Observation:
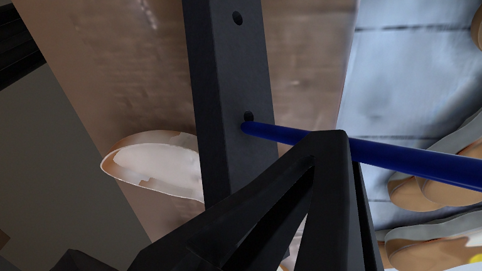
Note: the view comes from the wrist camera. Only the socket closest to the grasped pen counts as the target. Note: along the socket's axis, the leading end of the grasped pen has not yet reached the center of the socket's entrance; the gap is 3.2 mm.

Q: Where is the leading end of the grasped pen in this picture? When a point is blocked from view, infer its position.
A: (244, 126)
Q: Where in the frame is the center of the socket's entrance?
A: (248, 117)
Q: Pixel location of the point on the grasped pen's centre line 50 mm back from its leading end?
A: (310, 140)
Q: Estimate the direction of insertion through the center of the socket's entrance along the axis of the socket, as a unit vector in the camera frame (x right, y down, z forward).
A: [-0.69, 0.08, 0.72]
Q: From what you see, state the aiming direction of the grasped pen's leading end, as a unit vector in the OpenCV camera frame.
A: [-0.54, -0.14, 0.83]
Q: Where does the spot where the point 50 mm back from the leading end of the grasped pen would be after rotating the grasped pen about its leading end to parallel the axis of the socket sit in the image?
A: (324, 114)
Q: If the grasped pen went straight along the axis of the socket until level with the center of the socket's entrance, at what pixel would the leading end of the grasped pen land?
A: (240, 127)
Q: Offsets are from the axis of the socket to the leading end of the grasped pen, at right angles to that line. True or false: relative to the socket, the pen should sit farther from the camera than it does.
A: True
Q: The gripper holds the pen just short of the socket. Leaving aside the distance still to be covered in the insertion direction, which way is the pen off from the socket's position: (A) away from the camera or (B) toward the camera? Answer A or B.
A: B
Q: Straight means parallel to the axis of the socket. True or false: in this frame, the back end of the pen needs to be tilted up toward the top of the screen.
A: True
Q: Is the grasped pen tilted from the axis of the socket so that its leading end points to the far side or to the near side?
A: Far side
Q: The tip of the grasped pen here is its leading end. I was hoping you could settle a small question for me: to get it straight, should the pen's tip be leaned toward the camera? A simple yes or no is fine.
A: Yes
